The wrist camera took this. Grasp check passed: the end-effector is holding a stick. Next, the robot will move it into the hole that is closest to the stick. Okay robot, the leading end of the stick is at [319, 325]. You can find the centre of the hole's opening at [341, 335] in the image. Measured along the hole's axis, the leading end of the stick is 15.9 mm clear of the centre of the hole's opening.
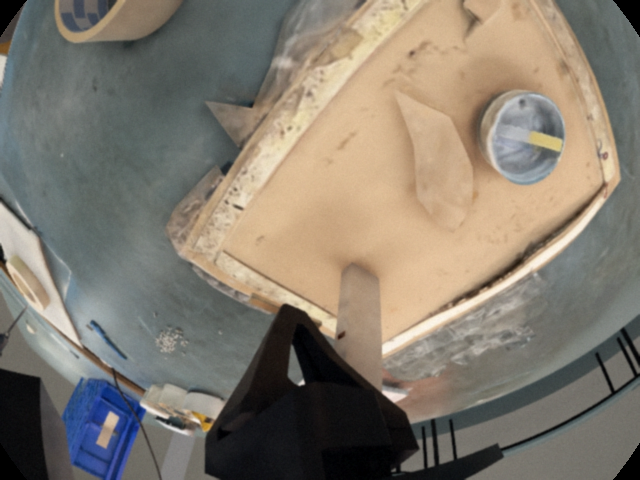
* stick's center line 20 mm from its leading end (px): [289, 314]
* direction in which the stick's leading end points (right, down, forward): [0.79, 0.46, 0.40]
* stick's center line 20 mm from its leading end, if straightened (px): [289, 310]
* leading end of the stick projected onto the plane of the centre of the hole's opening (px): [341, 336]
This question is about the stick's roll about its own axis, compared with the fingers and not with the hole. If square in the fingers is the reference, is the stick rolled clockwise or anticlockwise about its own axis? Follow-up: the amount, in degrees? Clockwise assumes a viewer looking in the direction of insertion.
Hard to tell from this view: somewhere between 29° clockwise and 18° anticlockwise. A closer look or another angle would help.
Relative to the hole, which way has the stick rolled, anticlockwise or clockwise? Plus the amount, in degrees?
Unclear from this view: somewhere between 7° clockwise and 40° anticlockwise. I'd look again from closer, or from another side.
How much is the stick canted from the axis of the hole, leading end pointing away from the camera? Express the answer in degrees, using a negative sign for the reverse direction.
7
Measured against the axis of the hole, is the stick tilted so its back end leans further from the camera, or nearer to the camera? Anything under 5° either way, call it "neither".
nearer
